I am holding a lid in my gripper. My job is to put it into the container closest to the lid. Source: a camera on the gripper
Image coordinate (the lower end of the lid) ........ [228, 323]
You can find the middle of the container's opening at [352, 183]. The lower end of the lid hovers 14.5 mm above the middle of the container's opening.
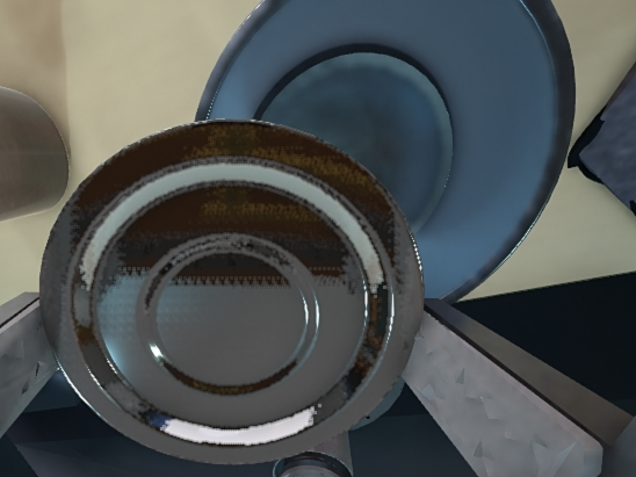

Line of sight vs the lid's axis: 28°
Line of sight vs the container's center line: 7°
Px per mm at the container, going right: 5.2
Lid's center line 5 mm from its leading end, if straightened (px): [223, 333]
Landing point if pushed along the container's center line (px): [240, 298]
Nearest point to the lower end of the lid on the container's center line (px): [361, 189]

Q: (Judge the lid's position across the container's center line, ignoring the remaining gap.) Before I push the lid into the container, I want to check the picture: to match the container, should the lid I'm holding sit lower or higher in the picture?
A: higher

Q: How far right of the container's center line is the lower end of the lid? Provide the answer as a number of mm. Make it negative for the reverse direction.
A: -22

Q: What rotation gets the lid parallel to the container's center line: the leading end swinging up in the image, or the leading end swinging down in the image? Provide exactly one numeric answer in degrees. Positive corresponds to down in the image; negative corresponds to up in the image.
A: 1

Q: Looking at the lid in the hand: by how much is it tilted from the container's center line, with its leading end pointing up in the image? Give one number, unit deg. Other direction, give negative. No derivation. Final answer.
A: 1

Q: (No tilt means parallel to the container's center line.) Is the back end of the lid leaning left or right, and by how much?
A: Right, 12°

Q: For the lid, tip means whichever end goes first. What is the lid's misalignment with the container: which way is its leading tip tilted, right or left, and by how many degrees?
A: Left, 12 degrees
